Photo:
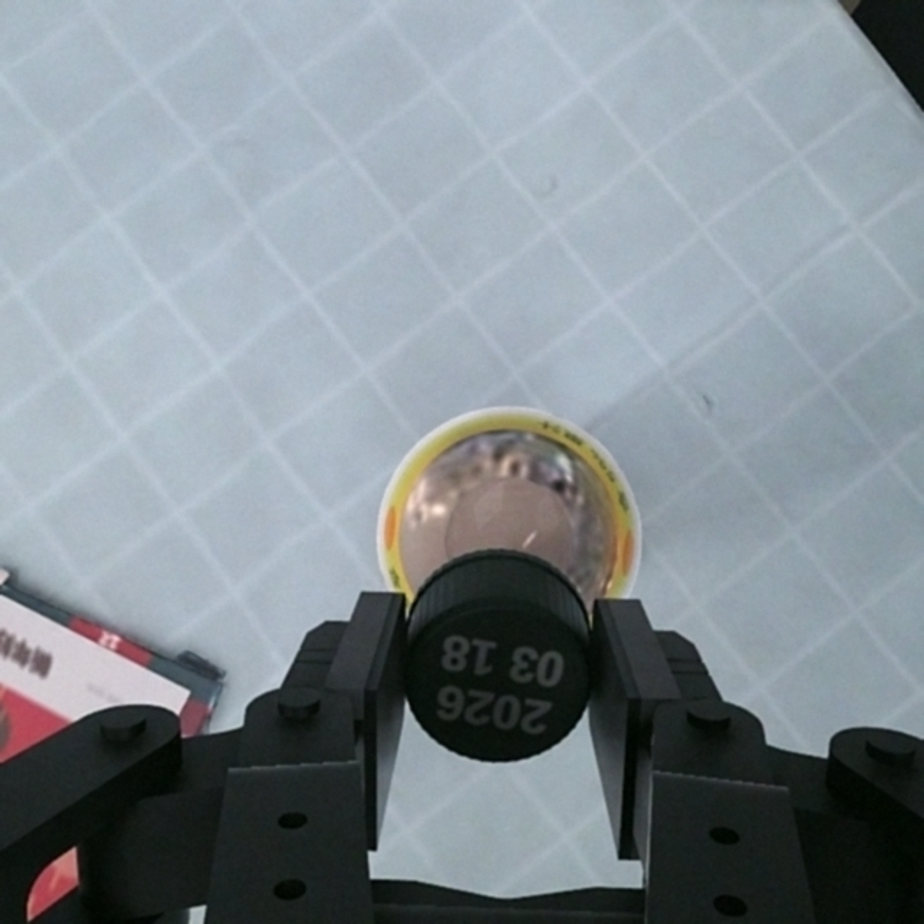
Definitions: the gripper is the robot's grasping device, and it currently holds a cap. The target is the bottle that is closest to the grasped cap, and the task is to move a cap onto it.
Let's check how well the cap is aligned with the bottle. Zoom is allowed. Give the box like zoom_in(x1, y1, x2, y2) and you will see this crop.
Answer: zoom_in(280, 330, 790, 840)
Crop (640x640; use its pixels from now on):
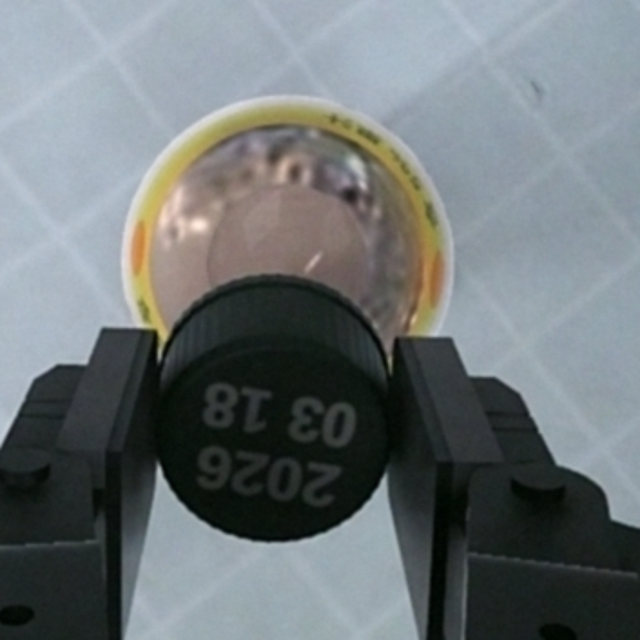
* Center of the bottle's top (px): (287, 264)
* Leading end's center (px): (273, 378)
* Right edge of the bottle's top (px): (368, 264)
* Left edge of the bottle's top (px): (206, 264)
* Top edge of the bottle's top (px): (287, 183)
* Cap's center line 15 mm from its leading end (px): (273, 439)
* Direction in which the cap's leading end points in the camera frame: [0.04, -0.32, 0.95]
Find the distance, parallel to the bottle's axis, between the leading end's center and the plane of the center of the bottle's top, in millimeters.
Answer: Unclear from nearly end-on: probably 14 to 34 mm. A look from the side would settle it.
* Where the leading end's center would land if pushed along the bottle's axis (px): (274, 361)
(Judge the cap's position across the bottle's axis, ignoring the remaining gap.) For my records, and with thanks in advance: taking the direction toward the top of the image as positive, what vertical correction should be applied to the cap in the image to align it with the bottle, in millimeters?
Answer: +15 mm
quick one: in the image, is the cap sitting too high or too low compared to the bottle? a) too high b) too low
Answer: b
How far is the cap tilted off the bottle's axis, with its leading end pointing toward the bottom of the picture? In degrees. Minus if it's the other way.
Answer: -23
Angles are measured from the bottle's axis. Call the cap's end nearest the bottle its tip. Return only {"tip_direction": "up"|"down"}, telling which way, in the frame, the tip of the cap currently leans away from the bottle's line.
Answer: {"tip_direction": "up"}
